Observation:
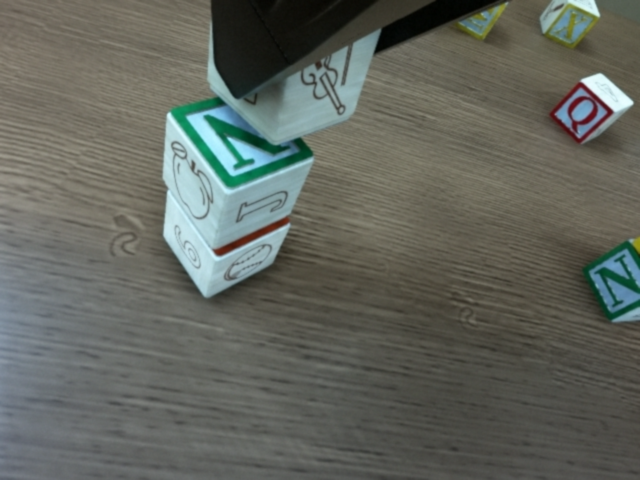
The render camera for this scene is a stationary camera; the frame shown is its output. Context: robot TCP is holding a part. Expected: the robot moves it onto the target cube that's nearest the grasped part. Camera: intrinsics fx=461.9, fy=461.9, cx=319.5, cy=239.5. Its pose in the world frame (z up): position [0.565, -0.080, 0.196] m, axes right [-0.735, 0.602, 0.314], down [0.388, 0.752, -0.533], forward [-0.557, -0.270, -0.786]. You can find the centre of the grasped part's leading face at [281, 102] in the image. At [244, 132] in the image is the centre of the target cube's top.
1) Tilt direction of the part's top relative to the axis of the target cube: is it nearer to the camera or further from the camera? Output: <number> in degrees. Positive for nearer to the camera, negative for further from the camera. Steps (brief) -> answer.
Bottom at [281, 102]
10 mm back along its center line: [287, 70]
If it were straight, that would be at [290, 73]
The difference has a component of 2.7 px further from the camera
At about 2.3 px/mm, that's 2.7 / 2.3 = 1.2 mm
Its top leans asin(1.2 / 10) = 7° that way, so its bottom points nearer to the camera
So: -7
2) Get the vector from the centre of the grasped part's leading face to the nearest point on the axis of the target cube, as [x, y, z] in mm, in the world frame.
[13.1, 2.5, 0.0]
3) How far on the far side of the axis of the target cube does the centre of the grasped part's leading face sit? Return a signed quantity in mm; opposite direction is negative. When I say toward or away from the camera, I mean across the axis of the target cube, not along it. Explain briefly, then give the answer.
Bottom at [281, 102], target cube at [244, 132]
Gap along the axis ≈ 4.5 mm
Pushed straight on, it lands at [277, 114]
Its miss has a component of 27.4 px further from the camera
Scale that way ≈ 2.44 px/mm
Offset = 27.4 / 2.44 = 11.2 mm
So: 11.2
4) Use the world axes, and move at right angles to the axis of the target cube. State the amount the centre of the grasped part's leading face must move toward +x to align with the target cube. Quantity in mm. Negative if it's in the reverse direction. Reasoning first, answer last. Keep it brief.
Move to the right ≈ -7.2 mm, along [-0.69, 0.72, 0.00]
Move further from the camera ≈ -11.2 mm, along [-0.72, -0.69, 0.00]
x: -7.2 × -0.69 + -11.2 × -0.72 = 13.0 mm
So: 13.0
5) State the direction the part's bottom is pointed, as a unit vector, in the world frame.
[0.01, 0.16, -0.99]
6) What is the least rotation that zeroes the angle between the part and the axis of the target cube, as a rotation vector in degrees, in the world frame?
[-9, 1, 0]
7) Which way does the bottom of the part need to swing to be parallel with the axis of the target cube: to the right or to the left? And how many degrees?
Left, 6°
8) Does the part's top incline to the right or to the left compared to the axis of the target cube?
Left
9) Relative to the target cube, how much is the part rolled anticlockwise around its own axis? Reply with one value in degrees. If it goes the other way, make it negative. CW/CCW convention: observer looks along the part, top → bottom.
2
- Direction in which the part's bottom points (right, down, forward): [-0.23, 0.65, 0.73]
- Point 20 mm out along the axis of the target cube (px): [260, 72]
